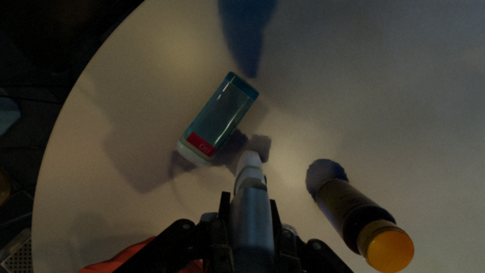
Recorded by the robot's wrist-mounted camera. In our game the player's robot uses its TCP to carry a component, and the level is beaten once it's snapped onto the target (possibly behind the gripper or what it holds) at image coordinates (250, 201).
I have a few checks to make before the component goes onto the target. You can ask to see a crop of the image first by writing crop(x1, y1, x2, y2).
crop(190, 133, 330, 273)
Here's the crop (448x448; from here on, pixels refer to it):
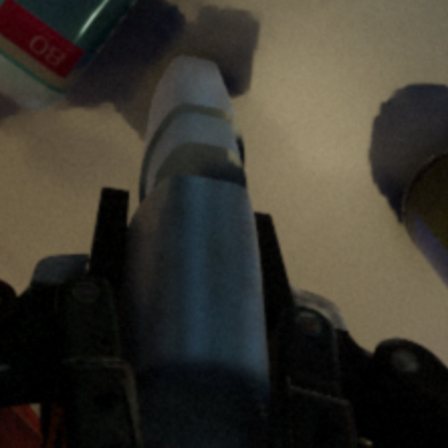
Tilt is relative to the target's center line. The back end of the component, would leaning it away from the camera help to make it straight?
No
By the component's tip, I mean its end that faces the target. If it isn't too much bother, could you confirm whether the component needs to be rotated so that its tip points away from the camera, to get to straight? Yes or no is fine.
Yes
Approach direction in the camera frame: [0.01, -0.13, 0.99]
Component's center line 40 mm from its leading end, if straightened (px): x=192, y=349
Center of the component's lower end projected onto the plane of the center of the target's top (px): x=186, y=224
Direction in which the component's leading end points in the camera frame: [0.04, -0.50, 0.86]
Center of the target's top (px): x=194, y=218
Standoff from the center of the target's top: 11.5 mm
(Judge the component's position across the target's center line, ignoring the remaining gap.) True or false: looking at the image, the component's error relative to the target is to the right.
False
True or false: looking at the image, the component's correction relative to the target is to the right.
True
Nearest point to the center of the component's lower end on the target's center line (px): x=195, y=239
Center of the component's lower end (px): x=187, y=245
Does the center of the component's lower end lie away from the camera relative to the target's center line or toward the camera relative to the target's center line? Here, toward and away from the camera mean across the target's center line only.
Away
